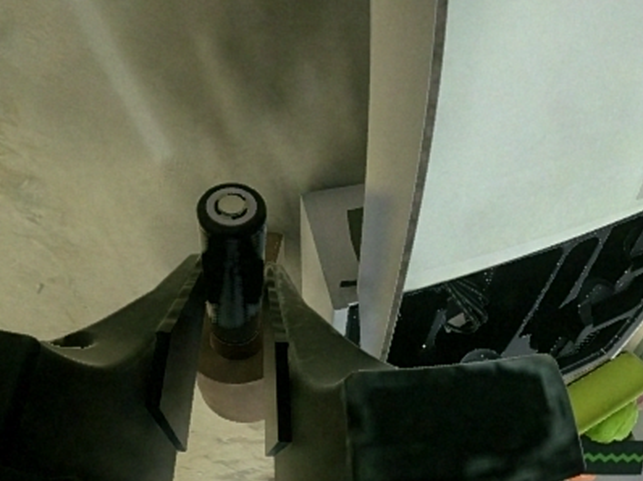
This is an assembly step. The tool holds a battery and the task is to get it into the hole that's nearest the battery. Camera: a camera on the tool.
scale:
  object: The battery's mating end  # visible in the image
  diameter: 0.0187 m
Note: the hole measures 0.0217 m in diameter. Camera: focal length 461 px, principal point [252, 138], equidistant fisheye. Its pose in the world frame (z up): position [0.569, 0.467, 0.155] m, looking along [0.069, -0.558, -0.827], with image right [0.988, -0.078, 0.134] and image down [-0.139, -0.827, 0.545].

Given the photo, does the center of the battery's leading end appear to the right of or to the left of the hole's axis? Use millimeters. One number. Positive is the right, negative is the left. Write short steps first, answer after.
Leading end at [235, 324], hole at [238, 335]
Gap along the axis ≈ 8.7 mm
Pushed straight in, it lands at [237, 336]
Its miss has a component of 0.8 px to the left
Scale that way ≈ 2.63 px/mm
Offset = 0.8 / 2.63 = 0.3 mm
Answer: -0.3

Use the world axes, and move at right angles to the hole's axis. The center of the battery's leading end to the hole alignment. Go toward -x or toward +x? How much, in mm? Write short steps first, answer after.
Move to the right ≈ 0.3 mm, along [1.00, 0.00, -0.05]
Move further from the camera ≈ 0.3 mm, along [-0.05, 0.00, -1.00]
x: 0.3 × 1.0 + 0.3 × -0.05 = 0.3 mm
Answer: +x, 0.3 mm

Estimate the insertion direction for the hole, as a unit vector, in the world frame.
[0.00, -1.00, 0.00]

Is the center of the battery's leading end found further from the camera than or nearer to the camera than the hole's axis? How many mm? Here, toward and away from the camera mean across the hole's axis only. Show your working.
Leading end at [235, 324], hole at [238, 335]
Gap along the axis ≈ 8.7 mm
Pushed straight in, it lands at [237, 336]
Its miss has a component of 0.6 px nearer to the camera
Scale that way ≈ 2.17 px/mm
Offset = 0.6 / 2.17 = 0.3 mm
Answer: nearer, 0.3 mm

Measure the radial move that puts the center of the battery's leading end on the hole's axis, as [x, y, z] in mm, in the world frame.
[0.3, 0.0, -0.3]

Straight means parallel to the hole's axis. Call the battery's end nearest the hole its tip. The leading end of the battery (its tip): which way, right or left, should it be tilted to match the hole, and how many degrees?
Right, 4°

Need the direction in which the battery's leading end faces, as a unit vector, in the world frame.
[-0.08, -0.99, -0.10]

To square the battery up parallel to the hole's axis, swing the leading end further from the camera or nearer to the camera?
nearer

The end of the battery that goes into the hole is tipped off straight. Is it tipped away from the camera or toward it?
away
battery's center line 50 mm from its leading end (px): [233, 241]
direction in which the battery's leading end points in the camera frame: [-0.02, 0.78, 0.63]
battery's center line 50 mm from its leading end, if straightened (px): [217, 230]
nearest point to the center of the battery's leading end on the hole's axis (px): [235, 323]
